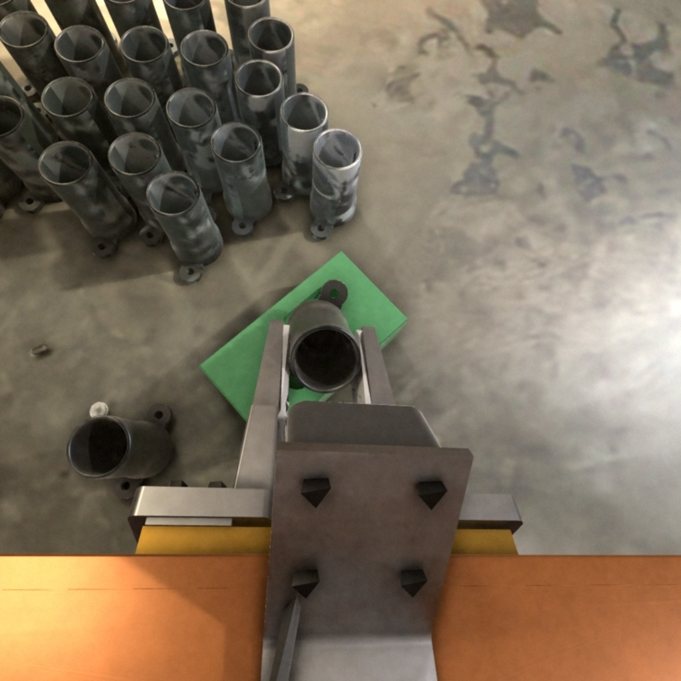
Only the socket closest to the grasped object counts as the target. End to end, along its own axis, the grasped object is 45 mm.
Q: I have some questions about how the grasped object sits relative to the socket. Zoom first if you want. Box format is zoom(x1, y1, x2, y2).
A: zoom(200, 230, 450, 480)
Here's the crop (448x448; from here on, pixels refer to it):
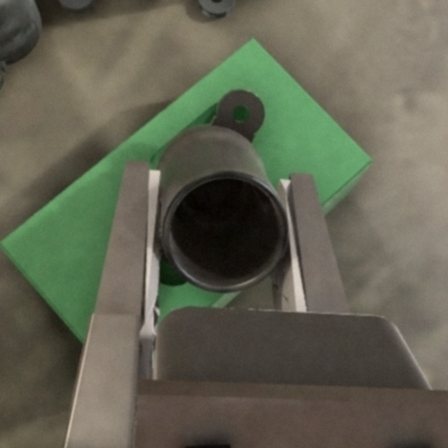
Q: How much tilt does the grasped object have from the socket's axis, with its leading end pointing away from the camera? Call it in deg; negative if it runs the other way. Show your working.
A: Leading end at (209, 177)
30 mm back along its center line: (219, 211)
If it were straight, that would be at (212, 130)
The difference has a component of 74.6 px toward the camera
At about 5.18 px/mm, that's 74.6 / 5.18 = 14.4 mm
Its tail end leans asin(14.4 / 30) = 29° that way, so its leading end points away from the camera
=> 29
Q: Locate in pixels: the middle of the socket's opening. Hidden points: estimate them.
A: (201, 190)
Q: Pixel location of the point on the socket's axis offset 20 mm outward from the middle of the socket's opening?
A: (202, 163)
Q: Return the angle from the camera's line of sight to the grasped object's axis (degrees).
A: 13°
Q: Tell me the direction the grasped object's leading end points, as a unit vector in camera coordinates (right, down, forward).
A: [-0.11, -0.24, 0.96]
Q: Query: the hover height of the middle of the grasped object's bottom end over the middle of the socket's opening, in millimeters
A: 9.7 mm
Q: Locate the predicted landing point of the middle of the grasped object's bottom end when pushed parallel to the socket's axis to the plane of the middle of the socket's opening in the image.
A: (208, 189)
